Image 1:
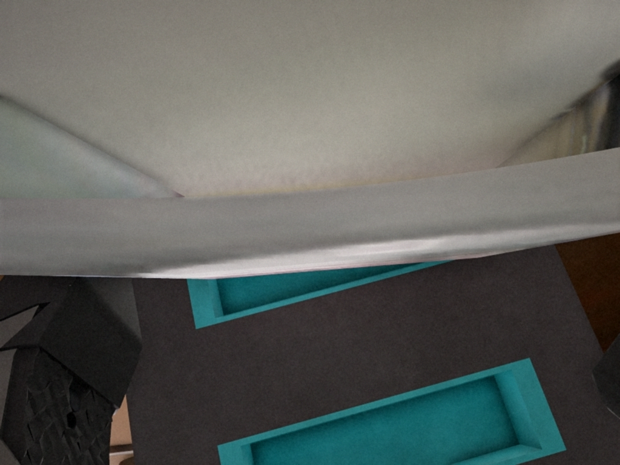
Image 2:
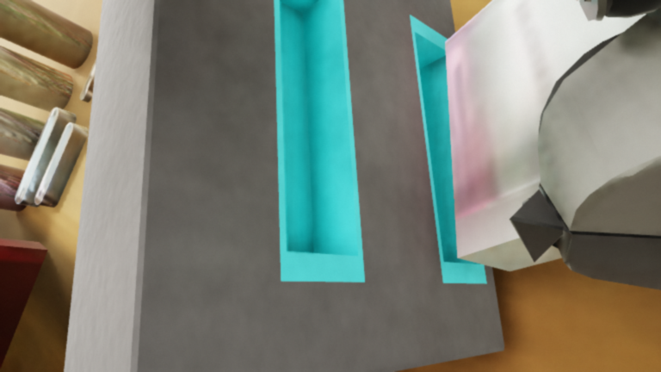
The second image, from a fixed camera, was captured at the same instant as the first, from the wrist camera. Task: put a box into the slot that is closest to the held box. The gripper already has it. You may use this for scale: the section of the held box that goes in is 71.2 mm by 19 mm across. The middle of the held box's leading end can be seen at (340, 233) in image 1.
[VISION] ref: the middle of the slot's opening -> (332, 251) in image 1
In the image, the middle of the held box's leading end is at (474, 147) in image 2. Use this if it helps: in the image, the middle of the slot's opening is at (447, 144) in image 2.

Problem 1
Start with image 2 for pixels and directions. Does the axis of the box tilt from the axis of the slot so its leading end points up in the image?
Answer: No

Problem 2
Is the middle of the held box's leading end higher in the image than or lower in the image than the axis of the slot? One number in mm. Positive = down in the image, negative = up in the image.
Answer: +3.4

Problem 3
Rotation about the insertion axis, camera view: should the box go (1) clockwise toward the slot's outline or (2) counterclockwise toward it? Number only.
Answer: 2

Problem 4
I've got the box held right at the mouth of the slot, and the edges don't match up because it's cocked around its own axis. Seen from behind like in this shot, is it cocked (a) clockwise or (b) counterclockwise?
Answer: a

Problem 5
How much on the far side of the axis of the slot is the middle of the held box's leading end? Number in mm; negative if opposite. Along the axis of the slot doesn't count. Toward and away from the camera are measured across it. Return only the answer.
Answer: +1.0

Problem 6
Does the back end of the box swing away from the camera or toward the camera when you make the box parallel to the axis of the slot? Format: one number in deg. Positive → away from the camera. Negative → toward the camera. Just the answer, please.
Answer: +10

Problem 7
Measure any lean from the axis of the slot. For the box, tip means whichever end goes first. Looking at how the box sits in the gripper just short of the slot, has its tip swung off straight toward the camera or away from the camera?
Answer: Its tip has swung 10° away from the camera.
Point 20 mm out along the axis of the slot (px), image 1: (333, 227)
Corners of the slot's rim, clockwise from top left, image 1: (201, 251), (441, 189), (465, 251), (215, 318)
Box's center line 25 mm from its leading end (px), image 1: (342, 221)
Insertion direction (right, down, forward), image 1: [0.03, 0.32, 0.95]
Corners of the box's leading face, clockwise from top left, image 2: (444, 41), (487, 64), (509, 271), (457, 258)
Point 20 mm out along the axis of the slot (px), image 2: (509, 122)
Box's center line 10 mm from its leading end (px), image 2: (501, 132)
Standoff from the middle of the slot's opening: 7.7 mm
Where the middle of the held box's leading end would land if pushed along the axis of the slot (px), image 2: (452, 154)
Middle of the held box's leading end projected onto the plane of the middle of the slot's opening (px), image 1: (340, 241)
